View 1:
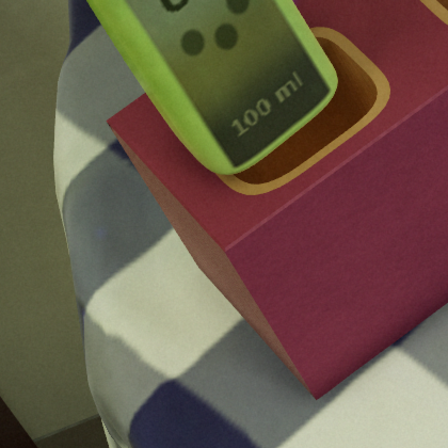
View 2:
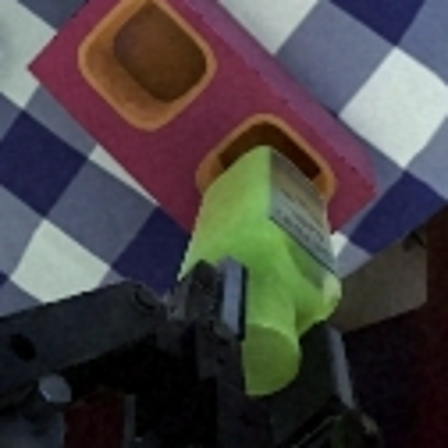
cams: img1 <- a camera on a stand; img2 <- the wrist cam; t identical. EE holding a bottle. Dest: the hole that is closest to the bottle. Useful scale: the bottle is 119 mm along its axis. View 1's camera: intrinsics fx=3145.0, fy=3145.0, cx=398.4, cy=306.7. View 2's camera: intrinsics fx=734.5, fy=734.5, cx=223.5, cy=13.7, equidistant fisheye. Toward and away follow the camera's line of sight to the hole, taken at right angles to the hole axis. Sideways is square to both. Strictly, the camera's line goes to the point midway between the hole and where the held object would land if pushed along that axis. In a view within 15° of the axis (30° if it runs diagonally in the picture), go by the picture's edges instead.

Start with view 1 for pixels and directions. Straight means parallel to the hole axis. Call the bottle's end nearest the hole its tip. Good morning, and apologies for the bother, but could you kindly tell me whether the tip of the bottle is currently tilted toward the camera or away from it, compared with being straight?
Away
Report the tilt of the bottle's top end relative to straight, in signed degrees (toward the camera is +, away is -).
+2°
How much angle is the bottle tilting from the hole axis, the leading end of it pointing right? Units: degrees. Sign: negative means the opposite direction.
3
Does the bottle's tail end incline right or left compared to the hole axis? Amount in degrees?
Left, 3 deg
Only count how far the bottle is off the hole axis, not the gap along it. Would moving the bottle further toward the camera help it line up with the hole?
Yes
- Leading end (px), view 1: [254, 102]
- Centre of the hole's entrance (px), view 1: [286, 109]
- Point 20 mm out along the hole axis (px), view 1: [254, 52]
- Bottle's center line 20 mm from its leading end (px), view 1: [218, 50]
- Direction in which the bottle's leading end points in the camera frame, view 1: [0.39, 0.58, 0.71]
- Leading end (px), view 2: [263, 202]
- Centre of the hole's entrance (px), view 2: [265, 181]
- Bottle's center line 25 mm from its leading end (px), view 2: [262, 226]
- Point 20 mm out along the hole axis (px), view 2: [261, 198]
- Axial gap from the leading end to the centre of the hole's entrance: 3.1 mm
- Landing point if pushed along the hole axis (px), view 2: [264, 199]
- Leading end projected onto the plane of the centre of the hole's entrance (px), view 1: [259, 110]
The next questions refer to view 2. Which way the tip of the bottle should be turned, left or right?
It should be turned to the right.
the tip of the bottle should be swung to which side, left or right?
right
